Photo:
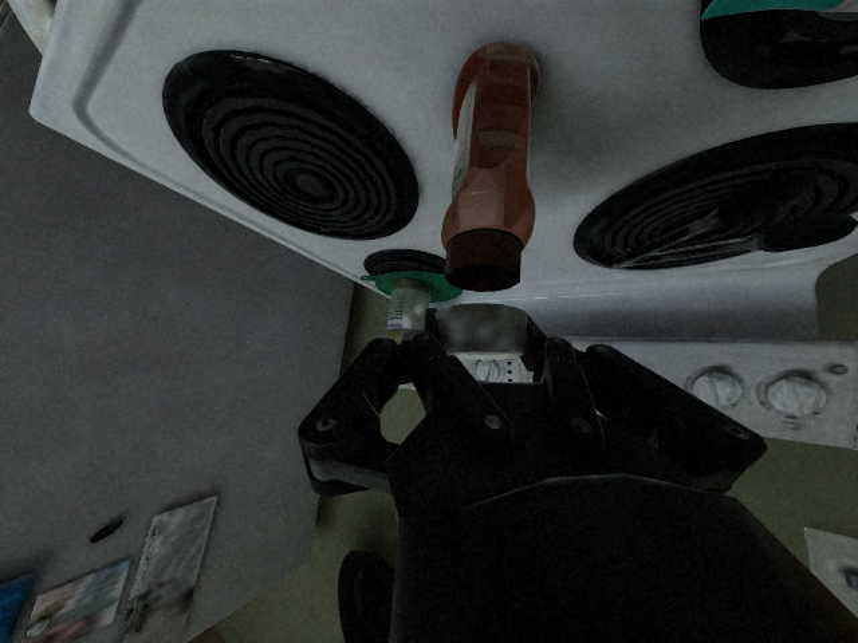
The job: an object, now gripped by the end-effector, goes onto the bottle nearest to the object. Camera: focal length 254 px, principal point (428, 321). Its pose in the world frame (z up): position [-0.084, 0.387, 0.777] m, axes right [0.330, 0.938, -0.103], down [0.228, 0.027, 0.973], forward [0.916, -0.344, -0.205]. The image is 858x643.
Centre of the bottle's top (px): (481, 279)
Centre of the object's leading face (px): (479, 316)
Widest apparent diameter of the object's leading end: 92 px
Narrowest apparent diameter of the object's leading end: 23 px
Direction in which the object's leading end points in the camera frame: [0.05, -0.97, 0.23]
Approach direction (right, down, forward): [0.10, -0.97, 0.21]

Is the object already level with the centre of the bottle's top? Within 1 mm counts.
No
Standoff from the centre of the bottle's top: 24.8 mm
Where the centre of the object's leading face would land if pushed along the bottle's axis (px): (481, 278)

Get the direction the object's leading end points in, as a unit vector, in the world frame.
[0.01, -0.06, -1.00]

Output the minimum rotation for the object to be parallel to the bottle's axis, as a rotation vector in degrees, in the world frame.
[4, 0, 0]

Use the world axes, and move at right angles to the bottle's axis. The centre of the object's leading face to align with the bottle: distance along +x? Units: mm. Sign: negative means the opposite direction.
2.9

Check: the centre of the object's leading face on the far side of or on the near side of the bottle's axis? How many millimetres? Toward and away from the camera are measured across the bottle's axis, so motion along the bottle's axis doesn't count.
Can't tell exactly from this view: probably between 8.0 mm to the near side and 2.0 mm to the far side. A closer look or another angle would help.
